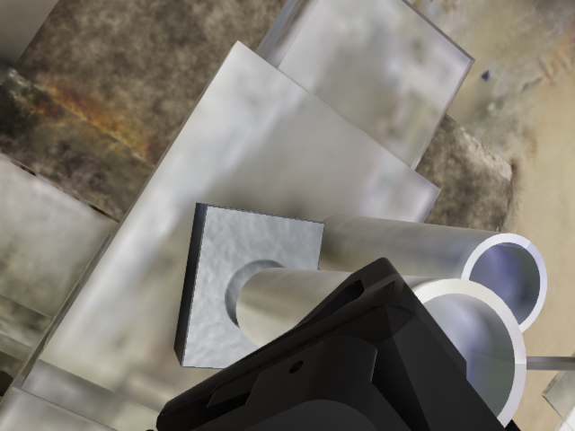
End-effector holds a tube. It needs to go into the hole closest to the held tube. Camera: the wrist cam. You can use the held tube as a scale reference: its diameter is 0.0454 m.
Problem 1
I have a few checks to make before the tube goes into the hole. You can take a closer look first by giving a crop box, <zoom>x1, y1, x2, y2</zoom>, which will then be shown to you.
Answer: <zoom>200, 190, 370, 360</zoom>
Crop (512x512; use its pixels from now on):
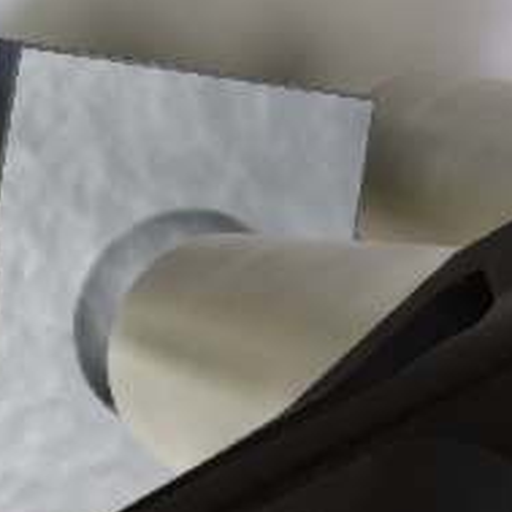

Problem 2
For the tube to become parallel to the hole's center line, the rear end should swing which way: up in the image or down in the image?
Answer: down

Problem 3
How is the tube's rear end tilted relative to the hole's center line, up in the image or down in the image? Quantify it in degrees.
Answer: up, 7 degrees
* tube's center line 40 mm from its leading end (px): (297, 378)

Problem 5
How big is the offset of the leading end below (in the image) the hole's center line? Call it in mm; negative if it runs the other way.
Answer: 0.7
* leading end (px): (227, 355)
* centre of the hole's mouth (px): (185, 320)
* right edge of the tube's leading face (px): (341, 346)

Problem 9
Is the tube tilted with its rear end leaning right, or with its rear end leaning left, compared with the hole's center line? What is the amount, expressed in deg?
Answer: left, 1 degree
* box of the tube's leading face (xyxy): [107, 233, 341, 480]
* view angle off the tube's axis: 17 degrees
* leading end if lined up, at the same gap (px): (228, 351)
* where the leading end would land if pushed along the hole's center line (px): (183, 324)
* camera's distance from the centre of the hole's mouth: 32.7 cm
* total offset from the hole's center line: 0.8 mm
